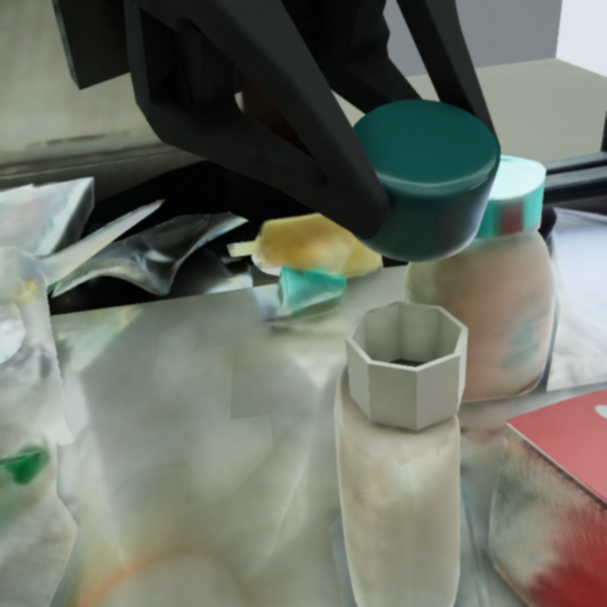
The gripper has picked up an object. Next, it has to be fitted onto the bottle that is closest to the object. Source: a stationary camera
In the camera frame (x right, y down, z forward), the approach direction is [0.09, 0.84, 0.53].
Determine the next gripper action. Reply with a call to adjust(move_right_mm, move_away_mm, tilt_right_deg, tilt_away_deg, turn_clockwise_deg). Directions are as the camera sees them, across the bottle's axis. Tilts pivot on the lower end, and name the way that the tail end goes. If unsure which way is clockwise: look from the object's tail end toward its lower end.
adjust(-1.3, -23.9, -8, 21, 0)
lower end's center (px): (411, 210)
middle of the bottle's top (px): (406, 333)
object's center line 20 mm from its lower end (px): (422, 149)
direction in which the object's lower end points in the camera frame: [0.01, 0.60, 0.80]
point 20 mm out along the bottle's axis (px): (406, 262)
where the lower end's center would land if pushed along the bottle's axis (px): (411, 283)
